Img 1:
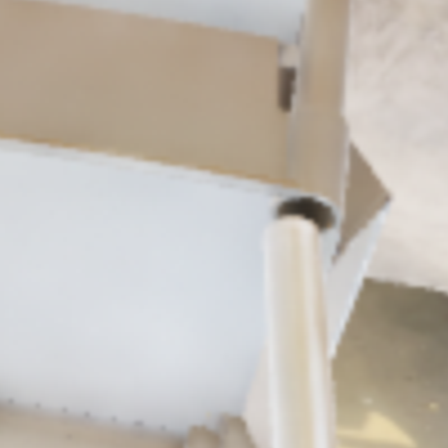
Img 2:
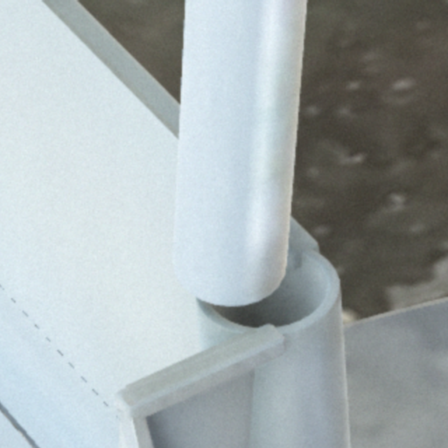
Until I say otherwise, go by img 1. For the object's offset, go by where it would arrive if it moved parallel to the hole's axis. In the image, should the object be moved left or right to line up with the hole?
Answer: Right
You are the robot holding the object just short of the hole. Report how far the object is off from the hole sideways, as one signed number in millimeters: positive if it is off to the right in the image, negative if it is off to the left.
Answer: -3.1 mm
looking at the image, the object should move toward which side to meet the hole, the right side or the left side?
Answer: the right side
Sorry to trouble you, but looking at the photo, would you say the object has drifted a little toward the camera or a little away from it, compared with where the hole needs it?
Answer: away
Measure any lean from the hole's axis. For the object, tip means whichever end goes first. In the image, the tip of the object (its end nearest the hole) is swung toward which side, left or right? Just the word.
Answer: left
